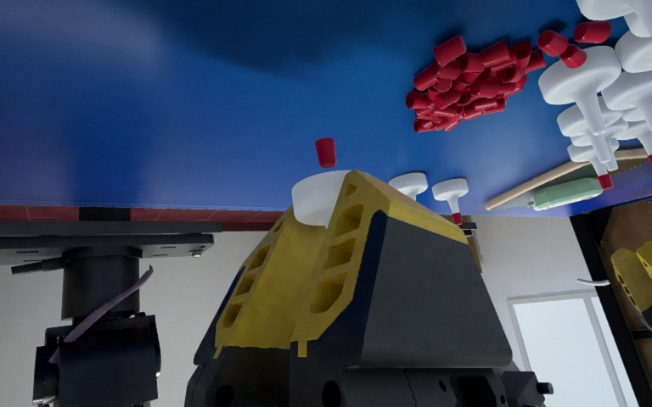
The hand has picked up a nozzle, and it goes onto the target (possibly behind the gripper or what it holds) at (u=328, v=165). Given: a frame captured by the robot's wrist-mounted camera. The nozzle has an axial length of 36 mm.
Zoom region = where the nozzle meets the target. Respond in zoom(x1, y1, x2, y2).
zoom(260, 110, 410, 260)
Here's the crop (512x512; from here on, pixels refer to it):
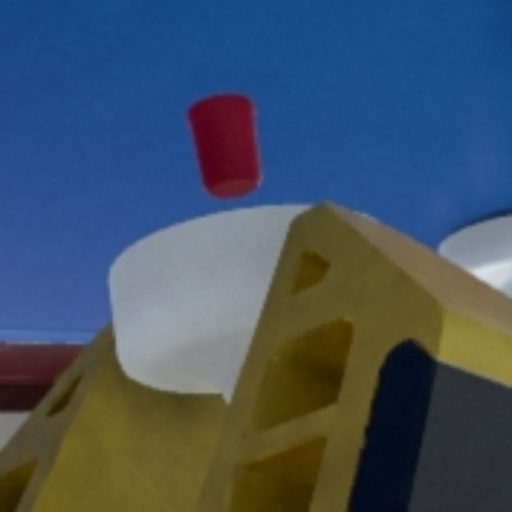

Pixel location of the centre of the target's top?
(233, 189)

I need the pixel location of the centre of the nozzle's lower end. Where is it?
(249, 261)

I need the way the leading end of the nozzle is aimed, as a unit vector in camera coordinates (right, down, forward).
[-0.13, -0.95, 0.30]

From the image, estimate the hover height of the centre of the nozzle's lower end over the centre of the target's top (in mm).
10.7

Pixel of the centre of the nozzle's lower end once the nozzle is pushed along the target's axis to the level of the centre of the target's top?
(235, 174)

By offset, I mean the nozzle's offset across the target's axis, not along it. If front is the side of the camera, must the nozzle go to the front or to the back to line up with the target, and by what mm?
To the back, 4.5 mm.

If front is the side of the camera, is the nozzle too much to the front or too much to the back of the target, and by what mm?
Too much to the front, 4.5 mm.

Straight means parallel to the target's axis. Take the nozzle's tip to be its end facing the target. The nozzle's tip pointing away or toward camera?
away

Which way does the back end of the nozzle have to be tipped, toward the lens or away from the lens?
Away from the lens

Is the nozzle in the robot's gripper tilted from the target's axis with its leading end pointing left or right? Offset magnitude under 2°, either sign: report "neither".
neither

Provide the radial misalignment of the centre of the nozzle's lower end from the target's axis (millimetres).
4.5
